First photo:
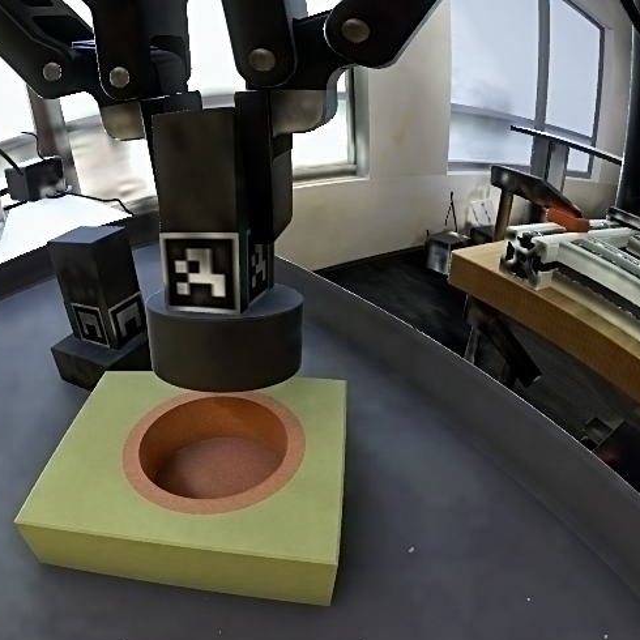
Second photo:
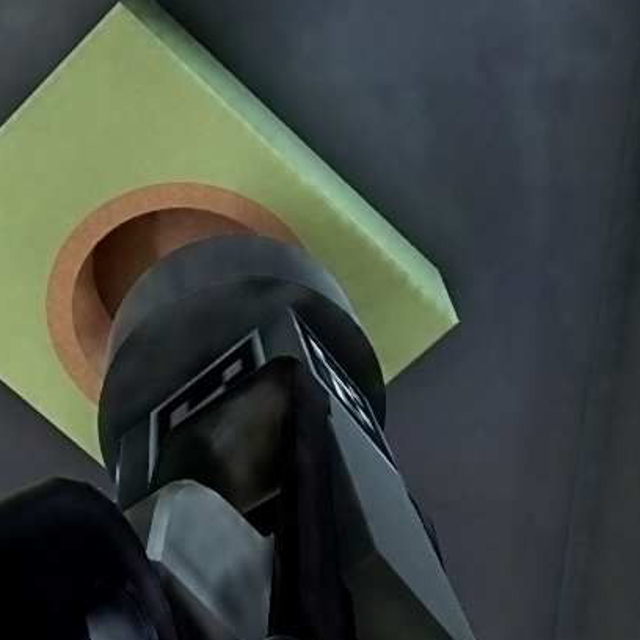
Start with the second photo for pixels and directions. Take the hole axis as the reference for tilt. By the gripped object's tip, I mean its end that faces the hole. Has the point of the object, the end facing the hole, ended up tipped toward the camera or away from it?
Away from it
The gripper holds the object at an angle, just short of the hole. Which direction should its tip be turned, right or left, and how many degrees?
Right, 7 degrees
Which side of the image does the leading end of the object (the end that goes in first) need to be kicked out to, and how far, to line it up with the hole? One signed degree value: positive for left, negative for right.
-7°
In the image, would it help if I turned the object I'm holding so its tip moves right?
Yes
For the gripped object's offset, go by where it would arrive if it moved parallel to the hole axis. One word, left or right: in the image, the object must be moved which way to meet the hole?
left
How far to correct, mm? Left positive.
9.8 mm
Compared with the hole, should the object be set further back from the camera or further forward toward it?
Further back
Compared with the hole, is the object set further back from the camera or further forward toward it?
Further forward
